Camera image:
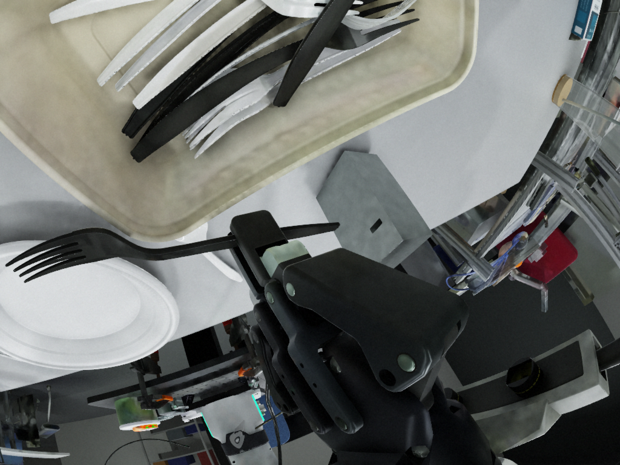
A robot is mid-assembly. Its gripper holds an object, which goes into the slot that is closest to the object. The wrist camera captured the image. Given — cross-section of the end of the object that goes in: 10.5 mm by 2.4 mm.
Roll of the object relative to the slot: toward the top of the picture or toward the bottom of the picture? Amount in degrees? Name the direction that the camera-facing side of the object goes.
Down, 6°
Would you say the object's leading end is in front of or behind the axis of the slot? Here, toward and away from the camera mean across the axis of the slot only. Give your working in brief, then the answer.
Leading end at (338, 226), slot at (376, 226)
Gap along the axis ≈ 30.3 mm
Pushed straight in, it lands at (372, 222)
Its miss has a component of 3.4 px away from the viewer
Scale that way ≈ 1.05 px/mm
Offset = 3.4 / 1.05 = 3.2 mm
Final answer: Behind
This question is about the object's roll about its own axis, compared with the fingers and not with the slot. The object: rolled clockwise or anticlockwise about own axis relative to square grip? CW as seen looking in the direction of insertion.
Clockwise
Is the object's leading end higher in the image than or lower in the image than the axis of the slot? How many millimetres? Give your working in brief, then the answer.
Leading end at (338, 226), slot at (376, 226)
Gap along the axis ≈ 30.3 mm
Pushed straight in, it lands at (372, 222)
Its miss has a component of 4.0 px toward the top of the picture
Scale that way ≈ 1.47 px/mm
Offset = 4.0 / 1.47 = 2.7 mm
Final answer: Higher, 2.7 mm
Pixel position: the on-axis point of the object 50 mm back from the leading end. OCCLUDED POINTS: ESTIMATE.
(263, 238)
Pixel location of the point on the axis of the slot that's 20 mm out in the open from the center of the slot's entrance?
(354, 228)
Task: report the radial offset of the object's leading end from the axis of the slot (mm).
4.2 mm
